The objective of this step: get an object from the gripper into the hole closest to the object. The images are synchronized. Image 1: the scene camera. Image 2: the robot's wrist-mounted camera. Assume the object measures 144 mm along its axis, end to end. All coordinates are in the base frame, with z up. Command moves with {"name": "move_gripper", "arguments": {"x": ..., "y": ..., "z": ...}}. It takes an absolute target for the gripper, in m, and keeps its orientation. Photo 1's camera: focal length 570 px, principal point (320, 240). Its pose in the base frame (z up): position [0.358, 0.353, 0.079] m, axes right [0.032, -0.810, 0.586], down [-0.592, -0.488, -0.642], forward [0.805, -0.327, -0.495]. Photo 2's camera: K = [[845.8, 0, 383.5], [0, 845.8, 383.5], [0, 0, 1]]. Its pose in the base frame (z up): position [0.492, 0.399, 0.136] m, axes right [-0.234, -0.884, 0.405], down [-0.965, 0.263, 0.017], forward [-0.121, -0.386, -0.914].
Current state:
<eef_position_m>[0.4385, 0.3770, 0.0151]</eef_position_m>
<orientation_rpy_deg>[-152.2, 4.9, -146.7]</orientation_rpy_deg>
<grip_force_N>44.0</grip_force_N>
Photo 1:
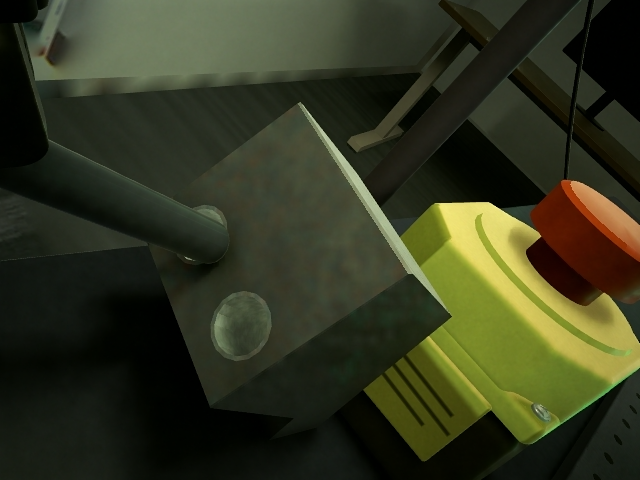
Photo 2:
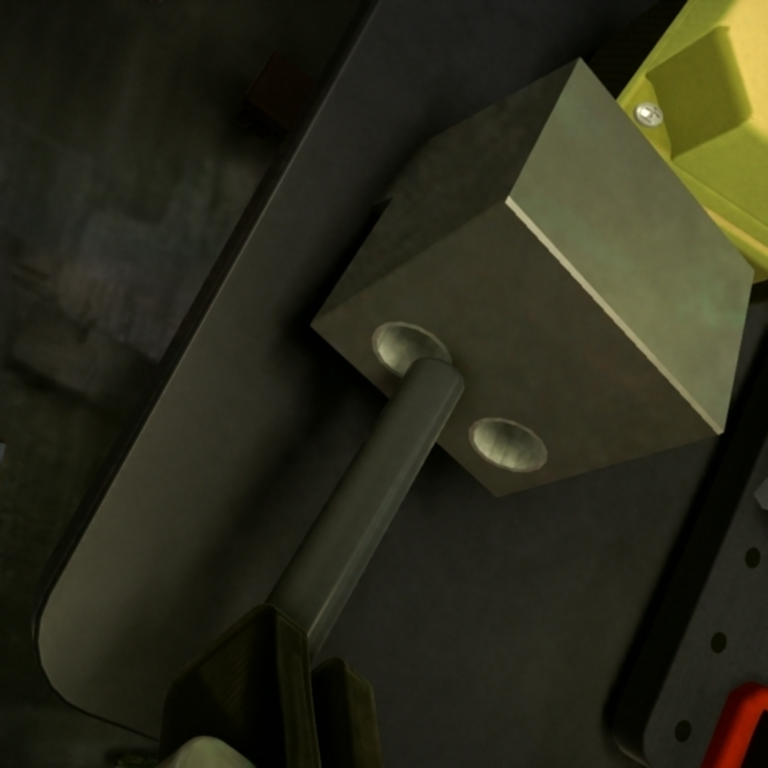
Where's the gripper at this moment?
[0.4385, 0.3770, 0.0151]
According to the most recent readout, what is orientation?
[-152.2, 4.9, -146.7]
